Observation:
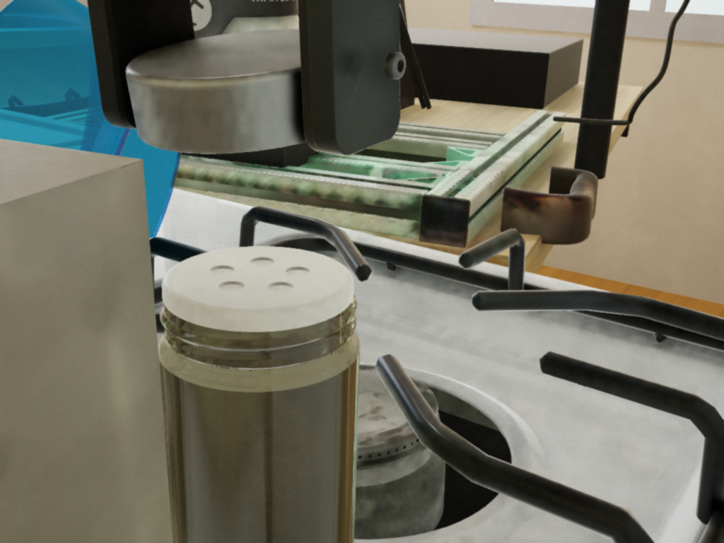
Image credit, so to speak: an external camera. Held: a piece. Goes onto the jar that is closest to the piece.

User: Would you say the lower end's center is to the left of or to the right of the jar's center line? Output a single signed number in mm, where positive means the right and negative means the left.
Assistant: -0.8
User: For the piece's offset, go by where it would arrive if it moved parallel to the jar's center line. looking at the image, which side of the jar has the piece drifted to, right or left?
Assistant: left
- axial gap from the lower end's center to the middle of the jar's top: 31.8 mm
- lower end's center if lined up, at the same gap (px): (257, 120)
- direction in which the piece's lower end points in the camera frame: [0.08, 0.90, 0.44]
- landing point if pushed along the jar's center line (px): (255, 270)
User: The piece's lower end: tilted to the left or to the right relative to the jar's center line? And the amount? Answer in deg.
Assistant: 7° right
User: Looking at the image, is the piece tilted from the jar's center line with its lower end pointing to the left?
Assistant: no
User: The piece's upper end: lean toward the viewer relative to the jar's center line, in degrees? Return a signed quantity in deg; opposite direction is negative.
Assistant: 5
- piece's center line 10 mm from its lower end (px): (246, 67)
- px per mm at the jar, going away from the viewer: 1.7
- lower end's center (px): (253, 118)
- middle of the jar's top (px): (259, 274)
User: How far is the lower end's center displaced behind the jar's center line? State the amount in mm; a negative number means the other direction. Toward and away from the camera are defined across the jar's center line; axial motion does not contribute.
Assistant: 2.3
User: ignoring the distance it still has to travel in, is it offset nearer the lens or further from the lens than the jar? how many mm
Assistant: further from the lens, 2.3 mm
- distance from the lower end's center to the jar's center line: 2.4 mm
